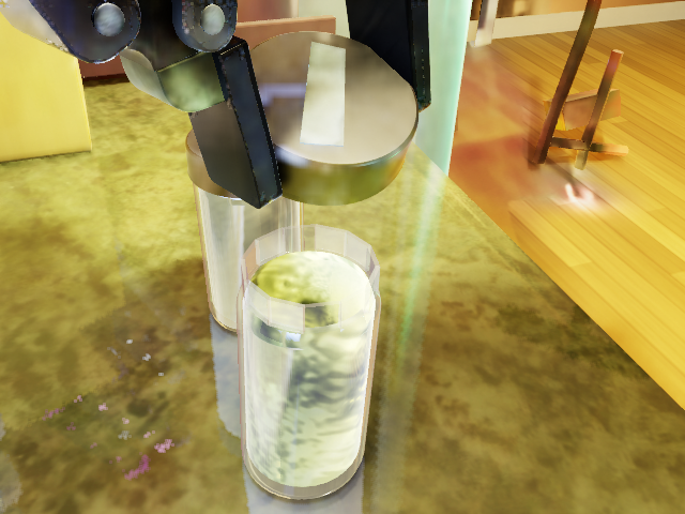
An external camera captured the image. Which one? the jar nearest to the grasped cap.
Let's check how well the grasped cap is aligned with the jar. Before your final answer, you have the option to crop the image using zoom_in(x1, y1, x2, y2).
zoom_in(100, 40, 460, 400)
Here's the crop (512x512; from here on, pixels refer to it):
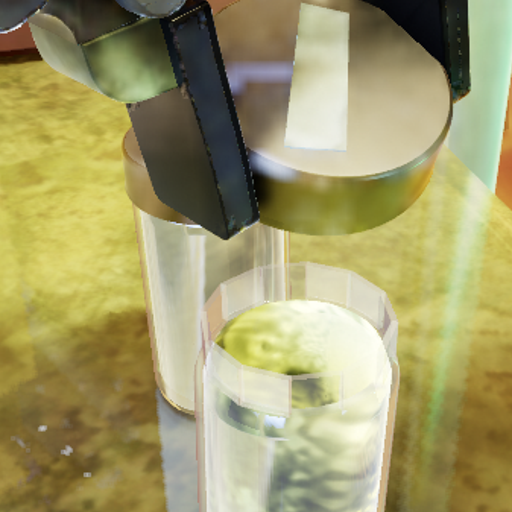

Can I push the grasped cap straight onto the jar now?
Not yet. Tilt the grasped cap's top 9° left and 21° away from the camera, pivoting on its lower end. Shift the grasped cap 1.7 mm left and 0.5 mm towards the camera. Then push it straight on.

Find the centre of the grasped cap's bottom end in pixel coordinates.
(309, 132)

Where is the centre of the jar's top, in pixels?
(298, 316)

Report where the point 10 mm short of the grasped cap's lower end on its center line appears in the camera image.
(319, 91)

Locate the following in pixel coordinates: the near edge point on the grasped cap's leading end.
(300, 235)

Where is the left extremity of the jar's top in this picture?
(198, 315)

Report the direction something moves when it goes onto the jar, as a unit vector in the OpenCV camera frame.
[-0.03, 0.81, 0.59]

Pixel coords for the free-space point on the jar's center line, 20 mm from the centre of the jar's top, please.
(299, 230)

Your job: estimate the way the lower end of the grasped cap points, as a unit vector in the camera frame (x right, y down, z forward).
[-0.20, 0.54, 0.82]

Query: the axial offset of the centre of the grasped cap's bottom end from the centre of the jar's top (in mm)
39.8

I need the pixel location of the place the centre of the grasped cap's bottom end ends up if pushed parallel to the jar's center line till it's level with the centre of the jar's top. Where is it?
(307, 314)
